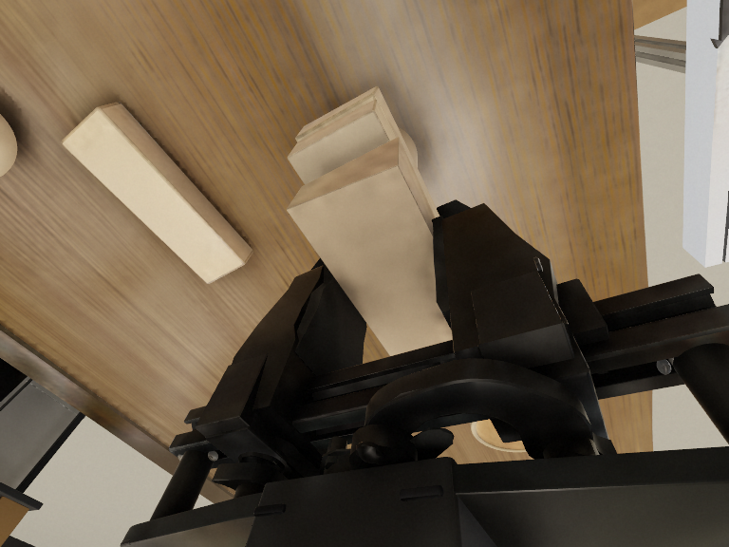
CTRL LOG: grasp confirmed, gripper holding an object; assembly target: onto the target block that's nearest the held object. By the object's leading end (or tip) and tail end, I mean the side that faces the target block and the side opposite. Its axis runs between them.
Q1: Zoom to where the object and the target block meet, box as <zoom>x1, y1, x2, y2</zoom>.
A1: <zoom>200, 0, 560, 360</zoom>
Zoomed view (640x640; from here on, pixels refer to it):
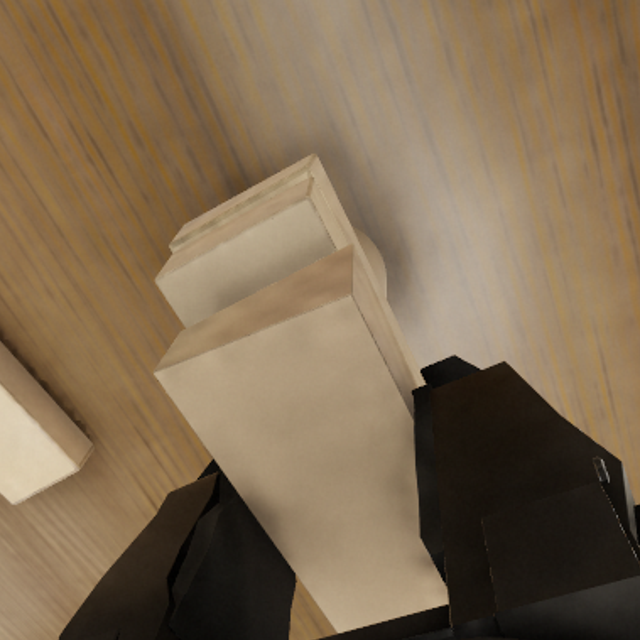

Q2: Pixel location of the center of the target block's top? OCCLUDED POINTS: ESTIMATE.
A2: (314, 391)

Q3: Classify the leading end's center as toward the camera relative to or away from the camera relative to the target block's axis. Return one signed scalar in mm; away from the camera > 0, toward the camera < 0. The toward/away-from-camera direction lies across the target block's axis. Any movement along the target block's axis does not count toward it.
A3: 2

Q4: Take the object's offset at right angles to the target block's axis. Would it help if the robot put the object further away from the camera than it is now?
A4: No

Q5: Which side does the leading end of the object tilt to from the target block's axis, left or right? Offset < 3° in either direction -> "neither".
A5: neither

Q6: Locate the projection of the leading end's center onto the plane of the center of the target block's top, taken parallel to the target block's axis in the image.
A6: (356, 406)

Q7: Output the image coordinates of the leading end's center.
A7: (353, 452)

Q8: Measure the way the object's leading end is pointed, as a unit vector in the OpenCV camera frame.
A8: [0.11, -0.58, 0.81]

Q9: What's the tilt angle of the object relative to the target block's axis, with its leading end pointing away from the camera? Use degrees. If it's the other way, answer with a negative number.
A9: 1

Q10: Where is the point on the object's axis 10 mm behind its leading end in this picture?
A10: (351, 488)

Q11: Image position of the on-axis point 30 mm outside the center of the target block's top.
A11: (298, 488)

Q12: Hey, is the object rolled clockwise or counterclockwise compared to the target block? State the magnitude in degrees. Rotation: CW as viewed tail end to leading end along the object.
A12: clockwise, 1°

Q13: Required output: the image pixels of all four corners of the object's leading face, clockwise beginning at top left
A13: (180, 330), (353, 241), (497, 555), (352, 598)

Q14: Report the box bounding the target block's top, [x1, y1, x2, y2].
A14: [149, 188, 456, 534]

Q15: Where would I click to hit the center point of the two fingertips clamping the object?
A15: (349, 461)

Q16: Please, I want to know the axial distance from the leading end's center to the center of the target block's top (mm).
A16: 16 mm

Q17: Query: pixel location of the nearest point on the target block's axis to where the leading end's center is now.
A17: (307, 436)

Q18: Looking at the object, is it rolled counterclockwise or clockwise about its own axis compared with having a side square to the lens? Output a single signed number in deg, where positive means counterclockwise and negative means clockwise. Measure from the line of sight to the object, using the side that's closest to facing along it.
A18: 28
